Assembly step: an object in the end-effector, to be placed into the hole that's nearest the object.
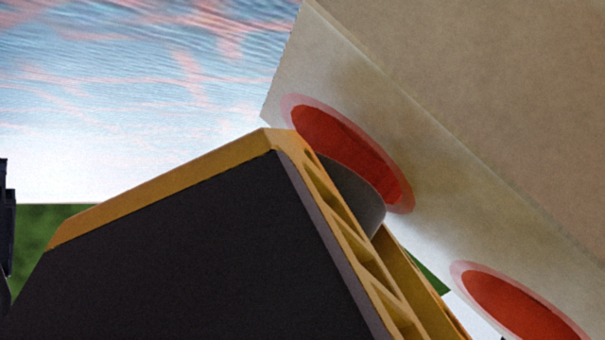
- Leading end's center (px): [328, 180]
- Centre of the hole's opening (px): [344, 156]
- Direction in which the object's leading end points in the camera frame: [0.47, -0.83, 0.31]
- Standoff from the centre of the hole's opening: 4.9 mm
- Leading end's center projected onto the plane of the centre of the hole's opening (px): [344, 162]

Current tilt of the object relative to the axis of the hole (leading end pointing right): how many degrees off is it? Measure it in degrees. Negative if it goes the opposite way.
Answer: -12.0

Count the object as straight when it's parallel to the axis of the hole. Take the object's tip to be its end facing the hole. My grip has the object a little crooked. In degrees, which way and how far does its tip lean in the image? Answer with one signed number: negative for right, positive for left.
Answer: 12.0°

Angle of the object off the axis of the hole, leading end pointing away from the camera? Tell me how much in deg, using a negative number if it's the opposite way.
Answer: 3.2

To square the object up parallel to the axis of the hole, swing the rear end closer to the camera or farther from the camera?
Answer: Farther

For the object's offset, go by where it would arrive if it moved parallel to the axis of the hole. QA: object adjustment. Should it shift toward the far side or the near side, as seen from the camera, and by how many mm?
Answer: Near side, 2.7 mm

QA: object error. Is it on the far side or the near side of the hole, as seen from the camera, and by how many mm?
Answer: Far side, 2.7 mm
